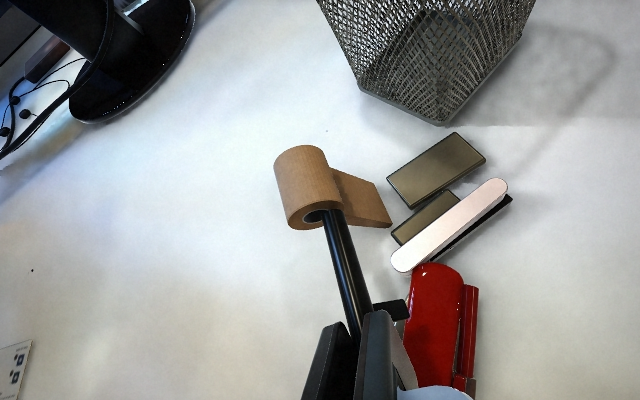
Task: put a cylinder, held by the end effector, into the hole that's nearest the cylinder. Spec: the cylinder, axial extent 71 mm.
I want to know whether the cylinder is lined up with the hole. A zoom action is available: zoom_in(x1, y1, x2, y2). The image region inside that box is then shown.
zoom_in(240, 170, 400, 330)
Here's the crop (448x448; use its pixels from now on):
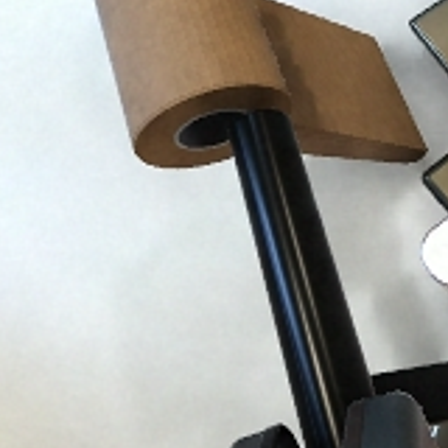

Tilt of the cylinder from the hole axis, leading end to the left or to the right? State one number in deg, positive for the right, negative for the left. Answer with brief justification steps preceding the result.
Leading end at x=258, y=124
30 mm back along its center line: x=319, y=344
If it were straight, that would be at x=336, y=343
The difference has a component of 17.2 px to the left
At about 8.6 px/mm, that's 17.2 / 8.6 = 2.0 mm
Its back end leans asin(2.0 / 30) = 4° that way, so its leading end points to the right
Answer: 4

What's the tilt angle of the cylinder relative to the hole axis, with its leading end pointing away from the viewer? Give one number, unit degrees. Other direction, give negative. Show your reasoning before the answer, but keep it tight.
Leading end at x=258, y=124
30 mm back along its center line: x=319, y=344
If it were straight, that would be at x=336, y=343
The difference has a component of 3.4 px toward the viewer
At about 1.33 px/mm, that's 3.4 / 1.33 = 2.6 mm
Its back end leans asin(2.6 / 30) = 5° that way, so its leading end points away from the viewer
Answer: 5

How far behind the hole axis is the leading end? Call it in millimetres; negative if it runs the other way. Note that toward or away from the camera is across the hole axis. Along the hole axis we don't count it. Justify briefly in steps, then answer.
Leading end at x=258, y=124, hole at x=214, y=130
Gap along the axis ≈ 3.0 mm
Pushed straight in, it lands at x=252, y=106
Its miss has a component of 10.7 px toward the viewer
Scale that way ≈ 3.11 px/mm
Offset = 10.7 / 3.11 = 3.4 mm
Answer: -3.4

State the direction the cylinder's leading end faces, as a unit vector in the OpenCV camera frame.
[-0.21, -0.81, 0.55]
